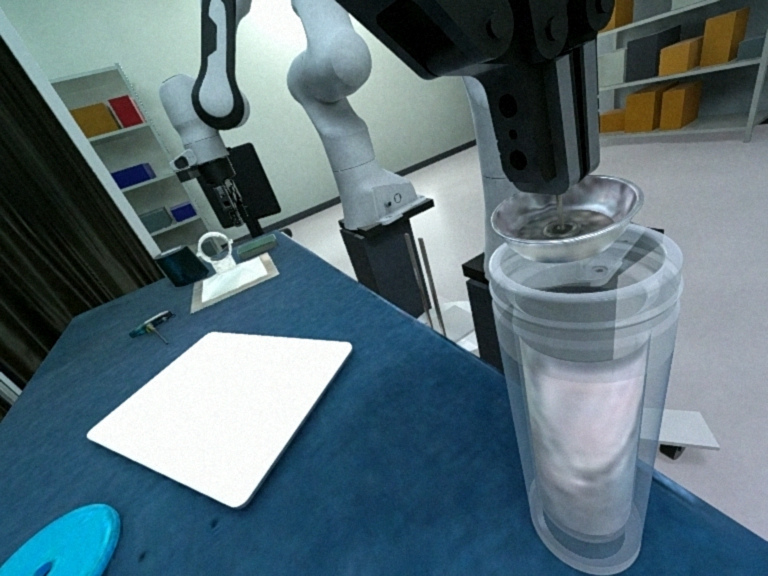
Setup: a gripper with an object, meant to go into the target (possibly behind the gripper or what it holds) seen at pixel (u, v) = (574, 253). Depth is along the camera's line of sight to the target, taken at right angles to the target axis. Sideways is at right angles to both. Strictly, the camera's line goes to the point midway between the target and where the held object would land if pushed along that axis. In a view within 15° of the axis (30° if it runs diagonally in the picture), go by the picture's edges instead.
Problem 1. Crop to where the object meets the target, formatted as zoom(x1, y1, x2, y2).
zoom(440, 90, 740, 390)
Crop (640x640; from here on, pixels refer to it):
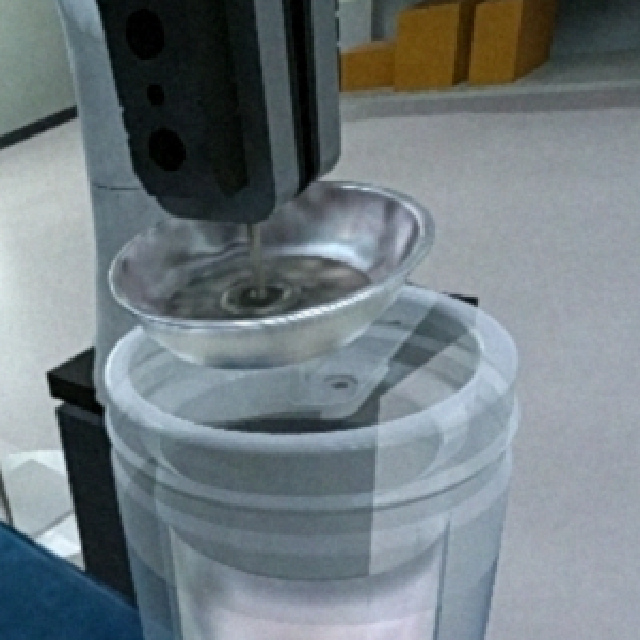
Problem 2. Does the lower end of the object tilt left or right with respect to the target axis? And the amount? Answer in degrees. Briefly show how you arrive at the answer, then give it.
Lower end at (262,322)
10 mm back along its center line: (257,272)
If it were straight, that would be at (260,269)
The difference has a component of 3.3 px left
At about 6.7 px/mm, that's 3.3 / 6.7 = 0.5 mm
Its top leans asin(0.5 / 10) = 3° that way, so its lower end points right
=> right, 3°
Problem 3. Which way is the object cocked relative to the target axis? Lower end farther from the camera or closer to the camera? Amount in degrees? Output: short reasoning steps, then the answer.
If it were straight, the object would be seen about 64° from end-on
It's seen about 58° from end-on
Its top leans 64 - 58 = 6° closer to the camera, so its lower end points farther from the camera
=> farther, 6°
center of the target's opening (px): (285,348)
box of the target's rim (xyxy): [128, 285, 481, 431]
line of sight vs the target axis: 62°
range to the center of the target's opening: 14.6 cm
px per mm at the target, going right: 6.5
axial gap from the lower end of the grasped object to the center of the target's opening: 4.8 mm
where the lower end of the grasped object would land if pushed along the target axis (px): (263,346)
